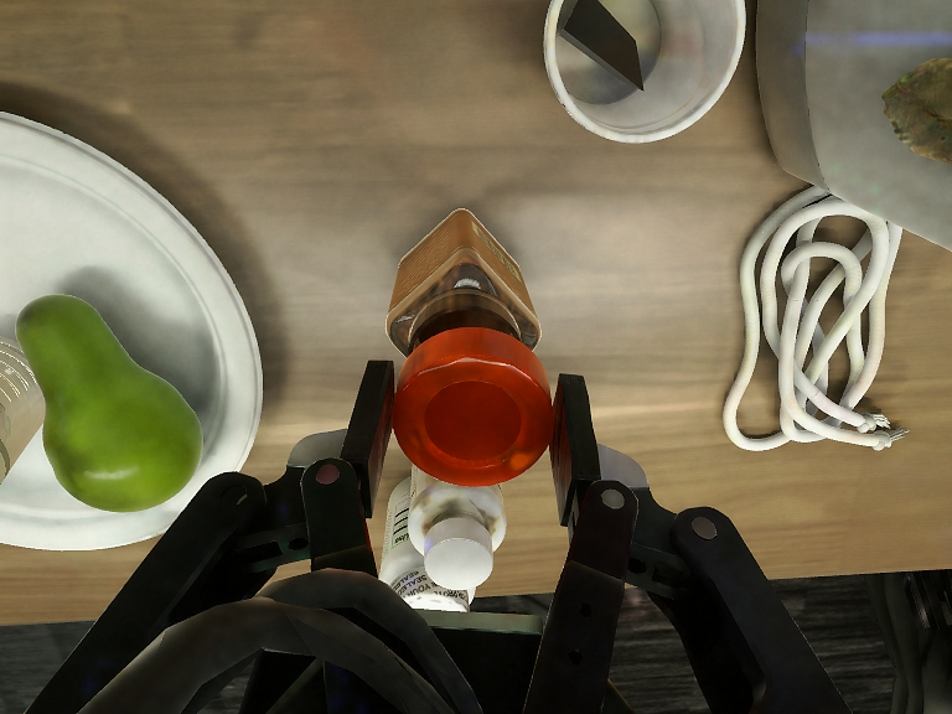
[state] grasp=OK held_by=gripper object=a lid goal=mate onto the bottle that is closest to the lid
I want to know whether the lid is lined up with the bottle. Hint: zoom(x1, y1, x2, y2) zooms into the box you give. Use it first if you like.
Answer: zoom(330, 240, 600, 510)
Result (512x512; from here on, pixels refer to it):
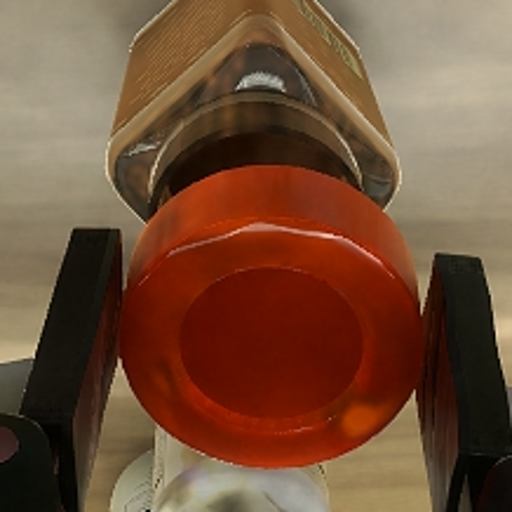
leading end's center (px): [272, 295]
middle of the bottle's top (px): [258, 229]
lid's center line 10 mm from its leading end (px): [271, 332]
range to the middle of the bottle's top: 19.6 cm
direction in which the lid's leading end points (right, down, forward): [0.01, -0.48, 0.87]
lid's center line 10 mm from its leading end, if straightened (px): [275, 328]
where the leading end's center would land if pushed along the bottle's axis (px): [267, 238]

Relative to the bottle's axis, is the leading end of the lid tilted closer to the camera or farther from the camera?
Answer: closer

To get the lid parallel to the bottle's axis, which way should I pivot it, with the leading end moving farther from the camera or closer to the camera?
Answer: farther

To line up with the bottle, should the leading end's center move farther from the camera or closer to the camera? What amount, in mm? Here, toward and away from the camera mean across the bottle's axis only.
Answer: 1.7 mm closer

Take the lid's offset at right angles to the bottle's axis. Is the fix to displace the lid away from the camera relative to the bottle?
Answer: No

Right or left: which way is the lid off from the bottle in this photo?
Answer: It's off to the right.

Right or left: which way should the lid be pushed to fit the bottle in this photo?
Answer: It should be pushed to the left.
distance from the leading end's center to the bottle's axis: 2.3 mm
